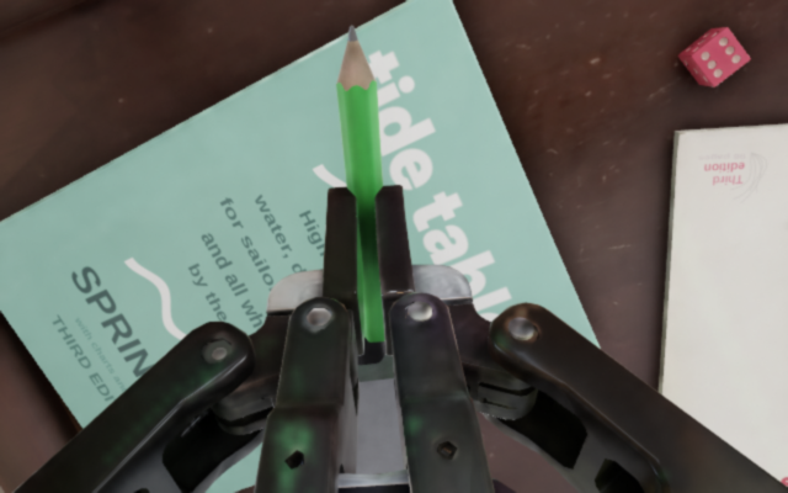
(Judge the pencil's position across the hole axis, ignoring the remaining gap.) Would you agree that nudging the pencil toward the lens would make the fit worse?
No
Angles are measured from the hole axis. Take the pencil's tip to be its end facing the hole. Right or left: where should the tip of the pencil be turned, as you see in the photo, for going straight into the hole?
right
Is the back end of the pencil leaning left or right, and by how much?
Right, 5°
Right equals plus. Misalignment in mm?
3.5 mm
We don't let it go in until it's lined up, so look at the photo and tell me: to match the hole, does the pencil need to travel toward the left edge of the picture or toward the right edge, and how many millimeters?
Toward the left edge, 3.5 mm
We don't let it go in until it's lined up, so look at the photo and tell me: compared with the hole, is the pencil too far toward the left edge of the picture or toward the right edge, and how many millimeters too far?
Toward the right edge, 3.5 mm
